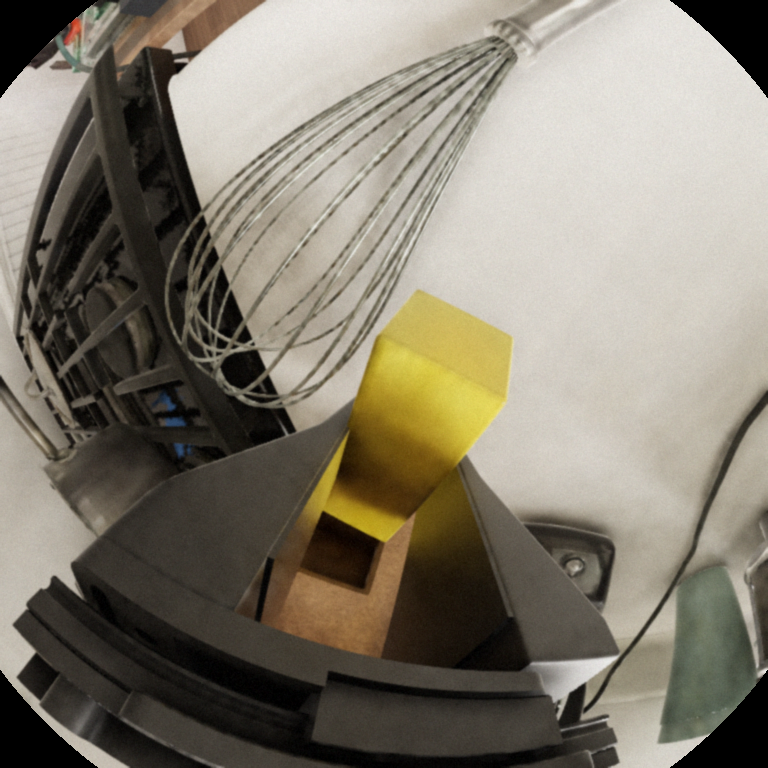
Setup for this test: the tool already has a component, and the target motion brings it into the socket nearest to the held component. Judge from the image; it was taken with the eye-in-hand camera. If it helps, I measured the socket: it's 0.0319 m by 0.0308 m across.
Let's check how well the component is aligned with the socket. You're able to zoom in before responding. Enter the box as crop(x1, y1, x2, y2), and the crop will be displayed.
crop(150, 220, 610, 680)
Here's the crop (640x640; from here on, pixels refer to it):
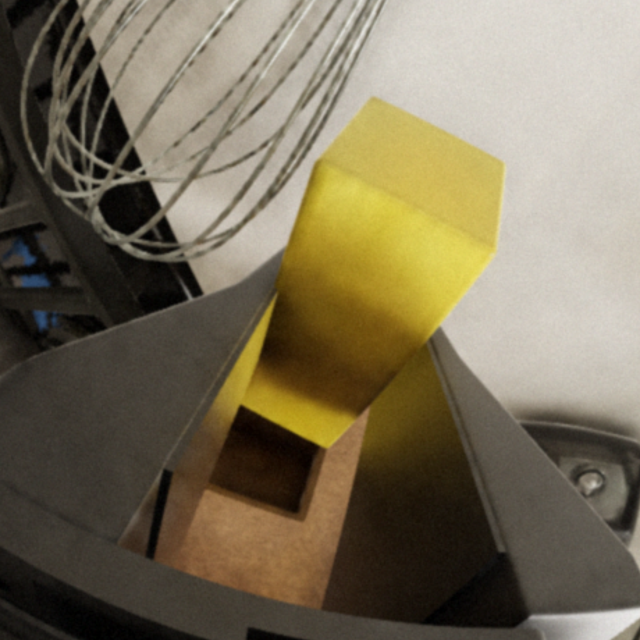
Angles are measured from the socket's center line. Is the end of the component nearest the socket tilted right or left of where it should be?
left
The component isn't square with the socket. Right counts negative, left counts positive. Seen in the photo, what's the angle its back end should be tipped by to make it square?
6.8°
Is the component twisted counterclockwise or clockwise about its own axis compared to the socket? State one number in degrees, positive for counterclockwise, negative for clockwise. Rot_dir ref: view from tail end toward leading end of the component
-6.5
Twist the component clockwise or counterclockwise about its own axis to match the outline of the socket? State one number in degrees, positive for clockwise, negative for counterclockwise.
-6.5
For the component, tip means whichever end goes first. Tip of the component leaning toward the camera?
No
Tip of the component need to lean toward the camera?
Yes
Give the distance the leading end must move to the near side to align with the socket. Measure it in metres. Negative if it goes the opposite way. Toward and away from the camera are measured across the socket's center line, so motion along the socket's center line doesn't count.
+0.0123
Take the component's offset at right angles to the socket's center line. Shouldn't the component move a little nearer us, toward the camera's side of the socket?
Yes
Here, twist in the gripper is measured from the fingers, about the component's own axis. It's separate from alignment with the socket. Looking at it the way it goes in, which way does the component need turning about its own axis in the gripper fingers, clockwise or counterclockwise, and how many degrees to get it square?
10.0° counterclockwise
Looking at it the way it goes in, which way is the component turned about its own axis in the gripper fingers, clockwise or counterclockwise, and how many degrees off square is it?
10.0° clockwise
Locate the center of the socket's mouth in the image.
(263,454)
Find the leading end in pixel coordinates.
(301,389)
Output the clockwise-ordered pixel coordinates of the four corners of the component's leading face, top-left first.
(277,333), (360,375), (327,450), (235,403)
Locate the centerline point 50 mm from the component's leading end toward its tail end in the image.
(360,285)
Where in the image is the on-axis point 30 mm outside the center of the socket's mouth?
(271,406)
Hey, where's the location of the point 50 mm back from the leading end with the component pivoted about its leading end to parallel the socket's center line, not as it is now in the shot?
(335,257)
